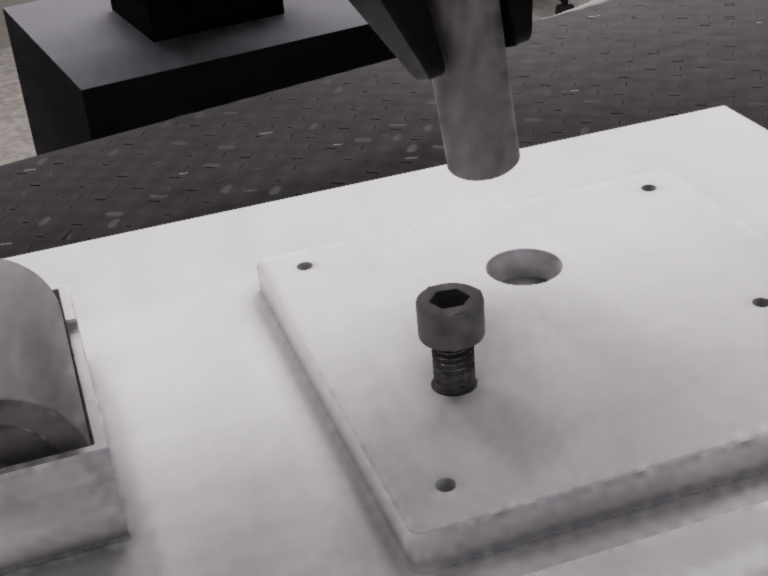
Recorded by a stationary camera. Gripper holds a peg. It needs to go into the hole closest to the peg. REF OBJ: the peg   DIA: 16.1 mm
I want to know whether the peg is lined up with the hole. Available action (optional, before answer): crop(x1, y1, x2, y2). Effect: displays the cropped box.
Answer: crop(340, 30, 720, 410)
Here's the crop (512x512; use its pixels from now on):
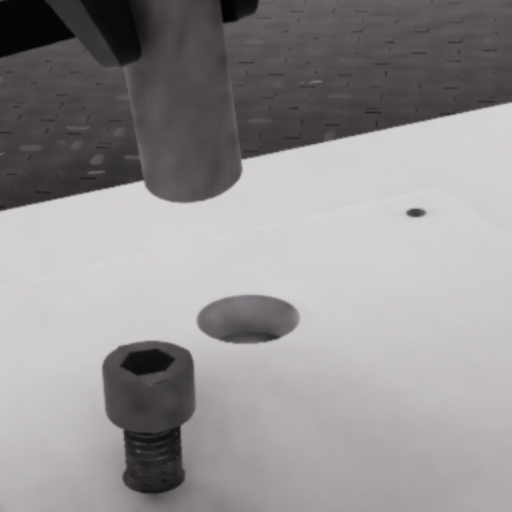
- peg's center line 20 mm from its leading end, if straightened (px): (188, 60)

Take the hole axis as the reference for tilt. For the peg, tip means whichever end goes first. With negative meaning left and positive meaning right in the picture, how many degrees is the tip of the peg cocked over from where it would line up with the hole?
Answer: 5°
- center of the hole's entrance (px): (248, 318)
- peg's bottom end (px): (193, 176)
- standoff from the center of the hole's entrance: 25.3 mm

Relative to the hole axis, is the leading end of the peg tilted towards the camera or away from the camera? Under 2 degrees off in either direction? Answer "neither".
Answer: away

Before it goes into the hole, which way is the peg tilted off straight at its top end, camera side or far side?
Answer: Camera side
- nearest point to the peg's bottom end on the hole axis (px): (244, 180)
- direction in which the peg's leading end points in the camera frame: [0.18, 0.77, 0.61]

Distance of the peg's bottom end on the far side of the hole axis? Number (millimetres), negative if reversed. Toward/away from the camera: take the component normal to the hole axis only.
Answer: 2.3
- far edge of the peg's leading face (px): (192, 150)
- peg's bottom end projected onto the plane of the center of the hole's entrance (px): (199, 313)
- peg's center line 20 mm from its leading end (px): (176, 69)
